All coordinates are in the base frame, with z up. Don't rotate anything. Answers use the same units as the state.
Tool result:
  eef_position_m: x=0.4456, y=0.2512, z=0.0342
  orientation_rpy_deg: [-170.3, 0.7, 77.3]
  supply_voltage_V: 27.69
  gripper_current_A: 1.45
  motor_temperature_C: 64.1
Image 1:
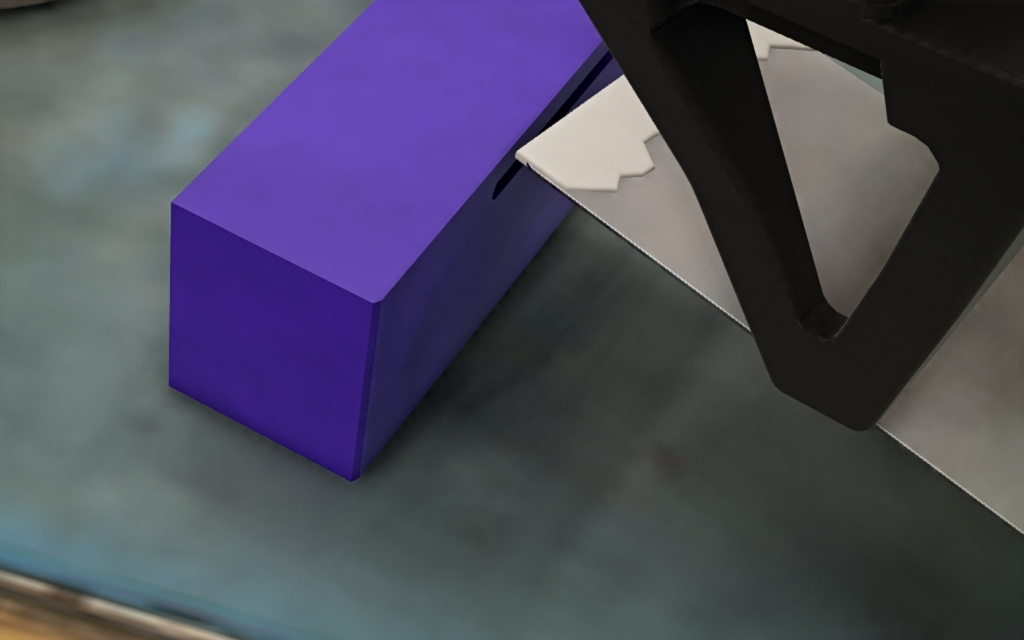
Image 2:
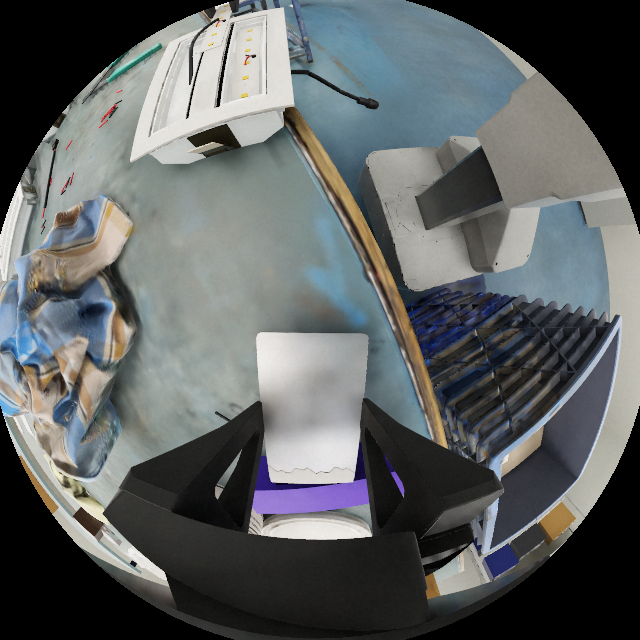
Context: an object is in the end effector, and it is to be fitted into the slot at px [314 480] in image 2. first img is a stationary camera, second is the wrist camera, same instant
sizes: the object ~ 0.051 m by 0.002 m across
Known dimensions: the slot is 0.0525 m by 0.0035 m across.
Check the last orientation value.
[-170.3, 0.7, 77.3]
